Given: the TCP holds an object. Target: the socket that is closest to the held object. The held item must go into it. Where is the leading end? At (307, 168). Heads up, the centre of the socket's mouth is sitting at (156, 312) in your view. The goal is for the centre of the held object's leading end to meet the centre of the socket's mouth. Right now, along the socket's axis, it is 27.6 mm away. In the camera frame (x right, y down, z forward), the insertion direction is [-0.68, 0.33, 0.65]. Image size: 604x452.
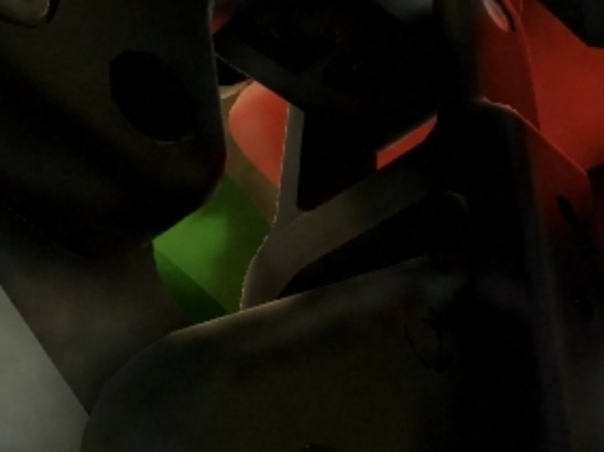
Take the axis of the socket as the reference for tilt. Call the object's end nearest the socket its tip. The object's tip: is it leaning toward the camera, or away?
away
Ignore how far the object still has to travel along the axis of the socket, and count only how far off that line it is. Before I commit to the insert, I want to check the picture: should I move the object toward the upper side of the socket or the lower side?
Move it toward the lower side in the picture.
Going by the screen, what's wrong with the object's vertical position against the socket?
It's high
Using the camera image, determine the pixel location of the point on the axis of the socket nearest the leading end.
(242, 278)
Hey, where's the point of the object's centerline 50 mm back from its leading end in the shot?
(495, 80)
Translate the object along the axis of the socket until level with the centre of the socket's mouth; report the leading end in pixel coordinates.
(224, 208)
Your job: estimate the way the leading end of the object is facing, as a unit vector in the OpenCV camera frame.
[-0.65, 0.30, 0.70]
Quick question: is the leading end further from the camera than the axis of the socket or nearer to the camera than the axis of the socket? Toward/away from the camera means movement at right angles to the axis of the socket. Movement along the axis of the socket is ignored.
further
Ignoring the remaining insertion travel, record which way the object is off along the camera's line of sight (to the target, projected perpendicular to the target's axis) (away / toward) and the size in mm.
Away, 27.4 mm
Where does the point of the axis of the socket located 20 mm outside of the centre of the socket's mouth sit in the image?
(216, 288)
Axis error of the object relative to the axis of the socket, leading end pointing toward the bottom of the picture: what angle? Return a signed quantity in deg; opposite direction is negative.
-1
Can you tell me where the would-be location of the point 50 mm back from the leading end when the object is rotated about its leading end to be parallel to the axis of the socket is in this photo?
(503, 72)
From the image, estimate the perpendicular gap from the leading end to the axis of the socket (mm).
30.8 mm
